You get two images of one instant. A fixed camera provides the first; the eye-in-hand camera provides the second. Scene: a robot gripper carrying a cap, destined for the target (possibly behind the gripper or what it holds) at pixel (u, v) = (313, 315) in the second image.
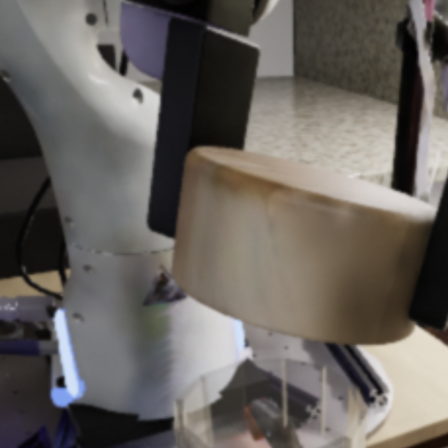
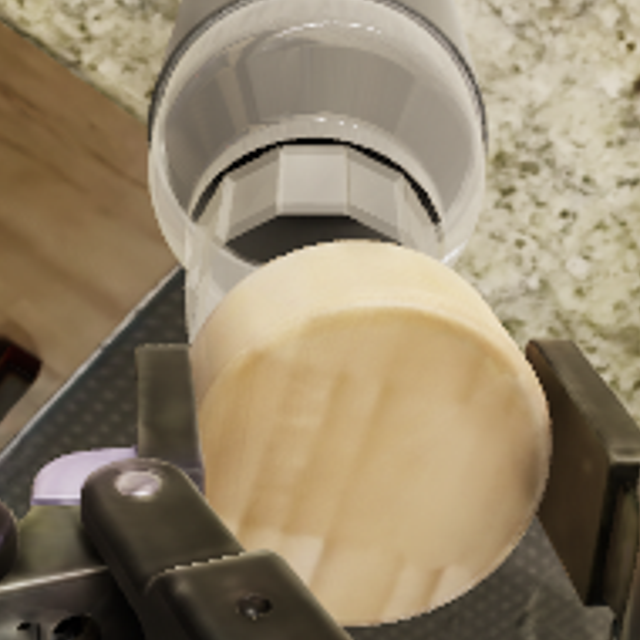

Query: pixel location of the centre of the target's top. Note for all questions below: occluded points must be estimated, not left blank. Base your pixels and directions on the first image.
(271, 404)
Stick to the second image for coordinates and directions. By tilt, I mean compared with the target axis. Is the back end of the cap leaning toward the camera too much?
Yes
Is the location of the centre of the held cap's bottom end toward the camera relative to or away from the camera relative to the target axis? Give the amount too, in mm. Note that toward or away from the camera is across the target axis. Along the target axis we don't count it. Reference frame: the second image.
toward, 2.2 mm
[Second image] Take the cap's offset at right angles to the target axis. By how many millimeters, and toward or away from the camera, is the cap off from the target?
2.2 mm toward the camera.
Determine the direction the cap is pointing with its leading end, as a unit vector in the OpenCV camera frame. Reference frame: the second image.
[0.02, -0.41, 0.91]
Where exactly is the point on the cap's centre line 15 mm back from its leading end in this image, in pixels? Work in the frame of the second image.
(364, 447)
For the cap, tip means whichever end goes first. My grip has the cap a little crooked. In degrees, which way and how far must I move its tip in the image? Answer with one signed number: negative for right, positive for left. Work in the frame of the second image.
-9°
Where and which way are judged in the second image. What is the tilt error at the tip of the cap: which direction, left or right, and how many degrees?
Left, 9°
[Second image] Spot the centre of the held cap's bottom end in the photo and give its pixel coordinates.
(346, 400)
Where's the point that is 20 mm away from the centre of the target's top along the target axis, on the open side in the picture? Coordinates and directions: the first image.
(268, 323)
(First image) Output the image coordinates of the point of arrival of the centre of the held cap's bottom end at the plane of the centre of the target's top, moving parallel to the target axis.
(296, 403)
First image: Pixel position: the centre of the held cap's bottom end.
(295, 298)
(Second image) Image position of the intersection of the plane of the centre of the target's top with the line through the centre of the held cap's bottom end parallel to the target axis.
(346, 304)
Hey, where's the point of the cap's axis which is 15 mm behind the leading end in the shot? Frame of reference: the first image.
(312, 223)
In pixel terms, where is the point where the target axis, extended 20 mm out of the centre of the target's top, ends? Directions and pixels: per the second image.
(311, 388)
